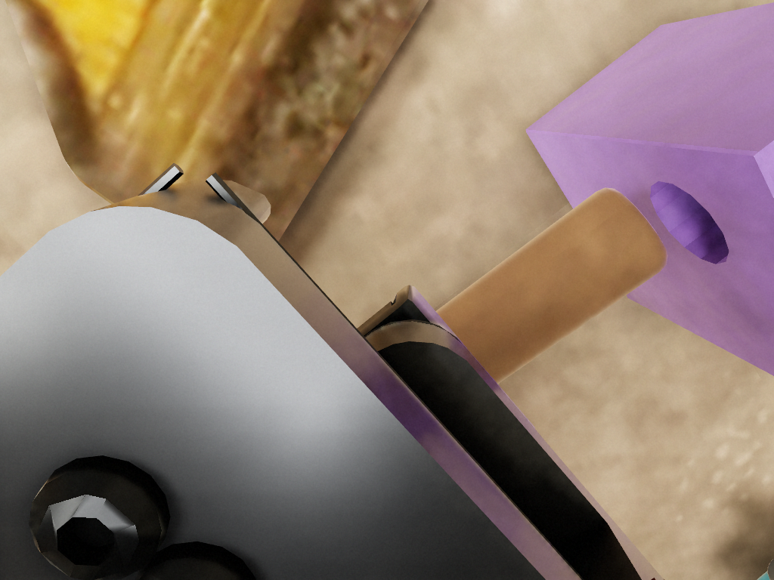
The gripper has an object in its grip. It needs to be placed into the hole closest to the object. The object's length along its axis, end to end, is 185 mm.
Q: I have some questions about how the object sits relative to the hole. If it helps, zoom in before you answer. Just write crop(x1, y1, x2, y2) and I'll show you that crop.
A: crop(344, 40, 774, 470)
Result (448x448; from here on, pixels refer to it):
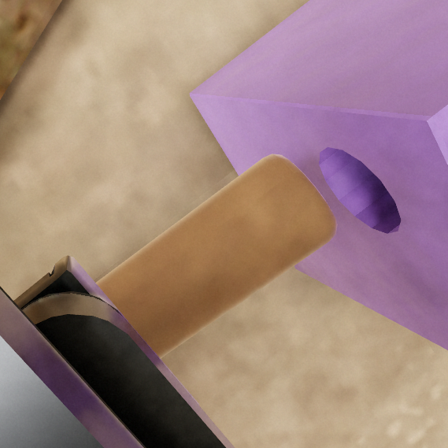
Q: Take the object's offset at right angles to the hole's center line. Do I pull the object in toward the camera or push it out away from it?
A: Push it out away from the camera, 6.4 mm.
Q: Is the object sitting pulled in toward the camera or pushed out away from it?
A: Pulled in toward the camera, 6.4 mm.
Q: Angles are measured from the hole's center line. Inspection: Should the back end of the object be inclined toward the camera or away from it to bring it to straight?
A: The back end should be inclined 11° toward the camera.
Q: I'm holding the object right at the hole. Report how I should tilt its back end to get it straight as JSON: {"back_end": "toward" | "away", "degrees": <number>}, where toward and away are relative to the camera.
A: {"back_end": "toward", "degrees": 11}
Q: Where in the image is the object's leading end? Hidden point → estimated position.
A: [310, 189]
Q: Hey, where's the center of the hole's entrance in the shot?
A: [357, 190]
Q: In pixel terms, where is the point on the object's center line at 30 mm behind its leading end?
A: [171, 286]
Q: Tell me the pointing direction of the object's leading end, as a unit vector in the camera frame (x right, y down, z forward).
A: [0.78, -0.59, -0.22]
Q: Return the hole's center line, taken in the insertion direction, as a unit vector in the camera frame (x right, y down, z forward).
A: [0.79, -0.61, -0.03]
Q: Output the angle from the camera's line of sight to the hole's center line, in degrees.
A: 68°
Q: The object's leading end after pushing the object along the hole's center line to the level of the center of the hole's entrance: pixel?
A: [349, 159]
